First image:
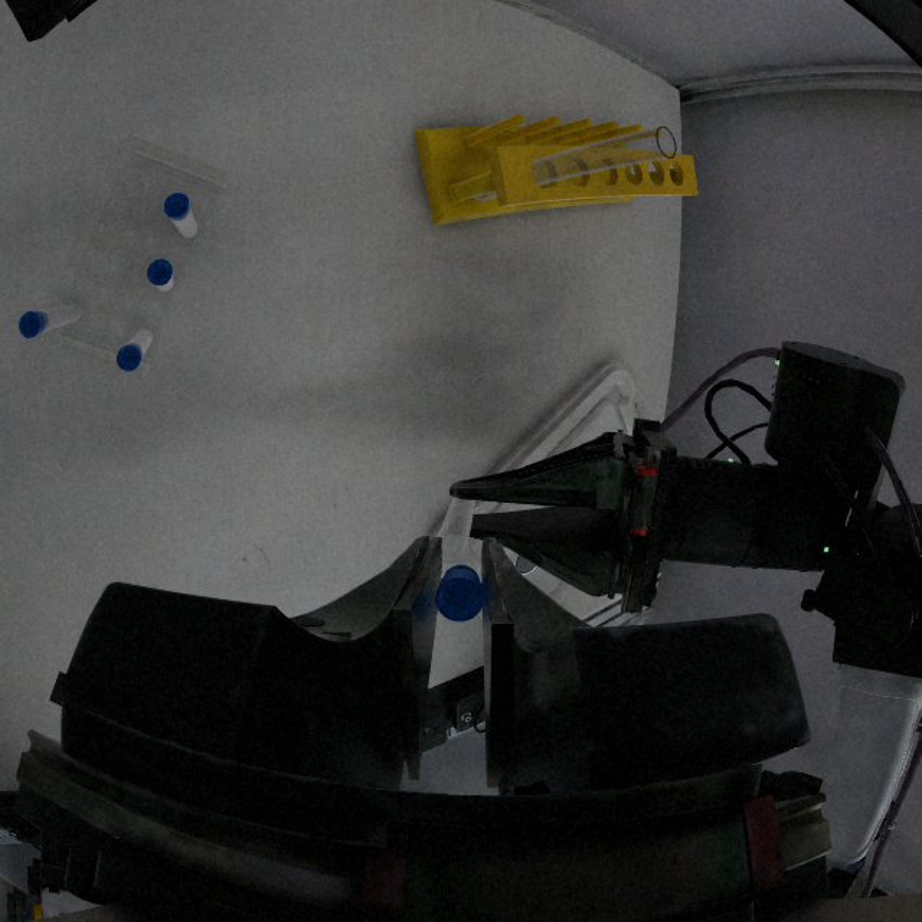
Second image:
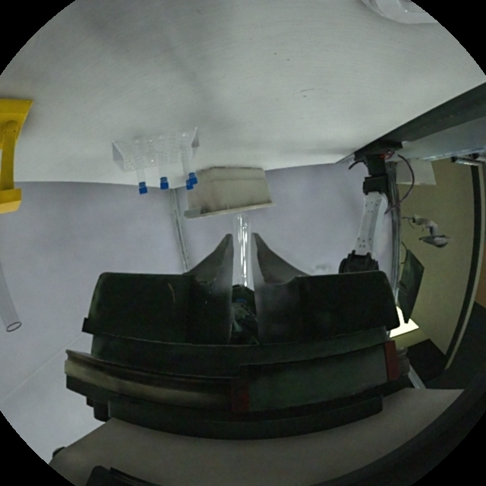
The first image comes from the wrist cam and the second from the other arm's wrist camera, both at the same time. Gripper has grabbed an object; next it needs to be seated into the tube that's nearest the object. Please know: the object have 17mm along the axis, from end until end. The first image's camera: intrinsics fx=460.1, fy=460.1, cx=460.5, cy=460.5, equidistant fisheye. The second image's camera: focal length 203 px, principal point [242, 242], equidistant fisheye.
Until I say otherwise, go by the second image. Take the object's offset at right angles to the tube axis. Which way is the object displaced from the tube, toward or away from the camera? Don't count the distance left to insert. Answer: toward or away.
toward
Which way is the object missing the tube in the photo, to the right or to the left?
It's missing it to the left.
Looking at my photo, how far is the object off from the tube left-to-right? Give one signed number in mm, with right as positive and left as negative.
-3.3 mm
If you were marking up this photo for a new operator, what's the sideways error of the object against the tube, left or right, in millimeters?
Left, 3.3 mm
